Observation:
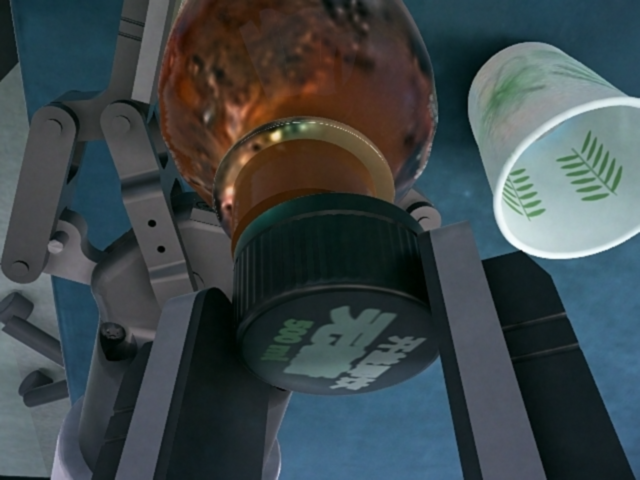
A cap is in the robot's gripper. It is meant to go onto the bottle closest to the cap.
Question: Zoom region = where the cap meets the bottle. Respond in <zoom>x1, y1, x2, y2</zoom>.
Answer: <zoom>140, 100, 480, 440</zoom>
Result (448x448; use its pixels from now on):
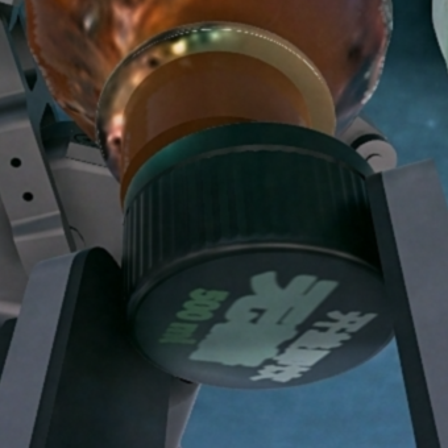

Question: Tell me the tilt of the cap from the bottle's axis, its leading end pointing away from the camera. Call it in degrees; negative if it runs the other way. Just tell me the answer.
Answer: -9.5

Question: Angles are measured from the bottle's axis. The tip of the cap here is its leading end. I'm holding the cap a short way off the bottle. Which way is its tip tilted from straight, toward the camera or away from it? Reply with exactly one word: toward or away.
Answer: toward

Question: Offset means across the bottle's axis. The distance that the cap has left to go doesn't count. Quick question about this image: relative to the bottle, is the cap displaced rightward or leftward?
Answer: It's displaced rightward.

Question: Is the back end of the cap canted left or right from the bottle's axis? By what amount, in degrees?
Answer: Left, 0.7°

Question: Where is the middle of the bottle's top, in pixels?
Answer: (222, 201)

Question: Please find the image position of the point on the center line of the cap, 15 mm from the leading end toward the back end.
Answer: (259, 321)

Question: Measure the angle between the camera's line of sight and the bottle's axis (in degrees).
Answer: 40.4°

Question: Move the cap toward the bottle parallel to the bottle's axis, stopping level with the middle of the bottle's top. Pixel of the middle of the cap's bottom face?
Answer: (252, 196)
